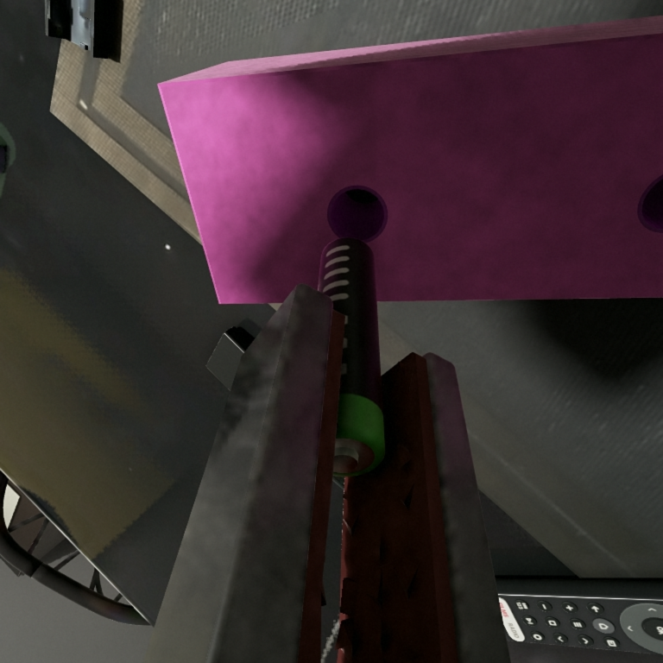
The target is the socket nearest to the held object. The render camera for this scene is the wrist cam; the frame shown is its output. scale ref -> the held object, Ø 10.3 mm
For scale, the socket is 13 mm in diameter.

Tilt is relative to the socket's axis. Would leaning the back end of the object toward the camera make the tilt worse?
No
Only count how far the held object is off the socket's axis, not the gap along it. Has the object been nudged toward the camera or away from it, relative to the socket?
Toward it
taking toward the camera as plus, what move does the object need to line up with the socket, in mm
-2 mm
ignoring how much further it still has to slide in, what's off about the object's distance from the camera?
it's too close
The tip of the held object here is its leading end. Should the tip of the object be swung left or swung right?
It should be swung right.
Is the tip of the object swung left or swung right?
It's swung left.
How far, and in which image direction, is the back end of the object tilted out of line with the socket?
6° to the right
